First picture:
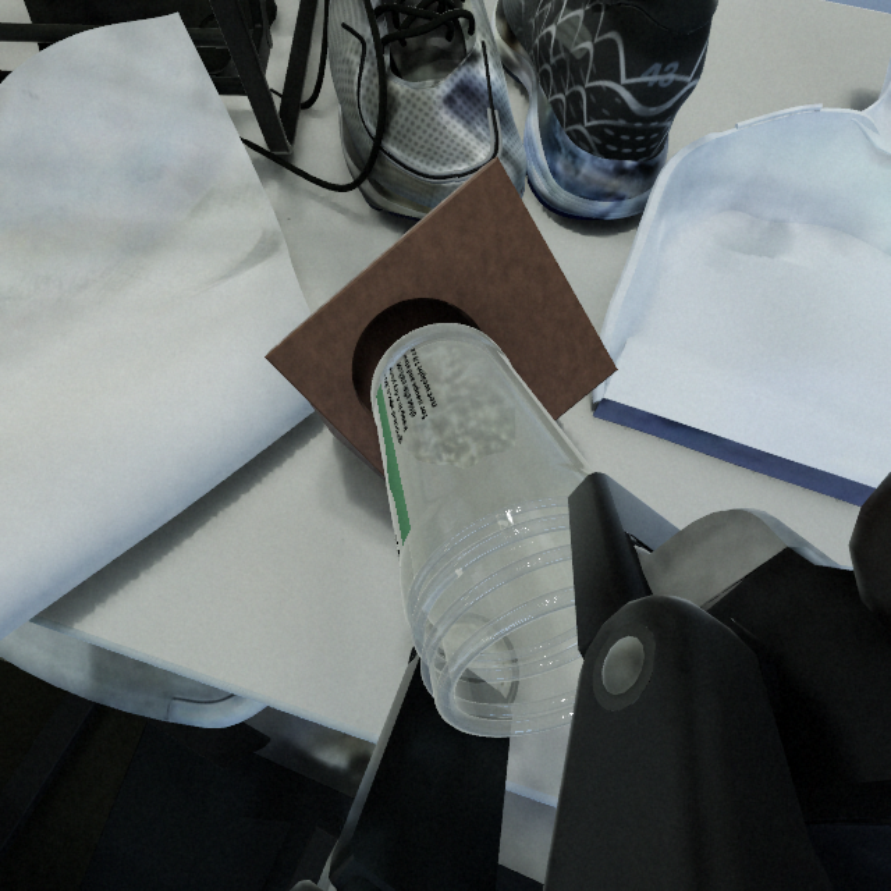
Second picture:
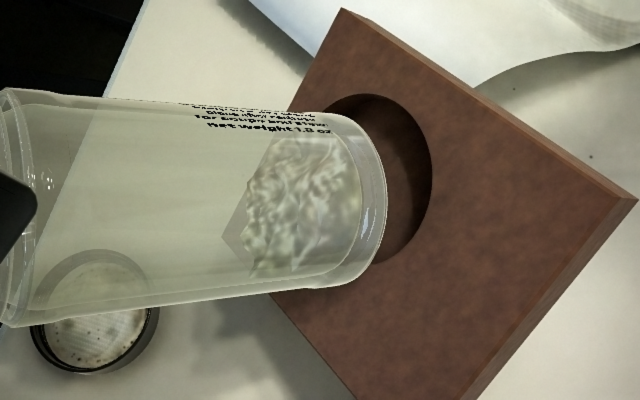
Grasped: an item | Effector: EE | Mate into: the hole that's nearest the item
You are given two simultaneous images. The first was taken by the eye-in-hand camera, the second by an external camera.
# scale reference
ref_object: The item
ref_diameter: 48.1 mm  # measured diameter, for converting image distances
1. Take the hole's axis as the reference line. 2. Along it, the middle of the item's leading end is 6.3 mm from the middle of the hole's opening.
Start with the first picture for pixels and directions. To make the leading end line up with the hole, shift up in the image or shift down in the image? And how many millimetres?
up, 4.9 mm

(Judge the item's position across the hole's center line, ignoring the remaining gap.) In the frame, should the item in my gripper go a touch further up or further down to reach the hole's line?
up

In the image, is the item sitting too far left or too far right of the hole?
Right

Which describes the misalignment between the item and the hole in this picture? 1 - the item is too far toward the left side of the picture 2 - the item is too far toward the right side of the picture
2

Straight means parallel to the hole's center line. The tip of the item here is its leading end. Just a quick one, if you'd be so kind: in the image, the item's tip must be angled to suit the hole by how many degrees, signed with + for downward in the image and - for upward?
+14°

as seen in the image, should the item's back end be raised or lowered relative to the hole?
it should be raised.

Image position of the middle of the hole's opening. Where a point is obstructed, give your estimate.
[423, 372]

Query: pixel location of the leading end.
[440, 389]

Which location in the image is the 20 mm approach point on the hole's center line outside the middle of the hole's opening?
[436, 385]

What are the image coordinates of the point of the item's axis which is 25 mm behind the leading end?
[457, 428]

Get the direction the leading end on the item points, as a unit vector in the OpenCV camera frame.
[-0.21, -0.57, 0.80]

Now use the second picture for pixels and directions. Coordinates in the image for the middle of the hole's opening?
[356, 179]

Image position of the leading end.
[332, 199]

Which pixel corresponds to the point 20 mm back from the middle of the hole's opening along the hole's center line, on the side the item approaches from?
[310, 175]

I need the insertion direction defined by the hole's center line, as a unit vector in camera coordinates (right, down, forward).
[0.64, 0.03, 0.76]

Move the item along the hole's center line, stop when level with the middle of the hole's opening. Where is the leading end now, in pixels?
[346, 200]

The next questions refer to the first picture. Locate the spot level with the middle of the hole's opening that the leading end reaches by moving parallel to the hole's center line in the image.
[436, 385]
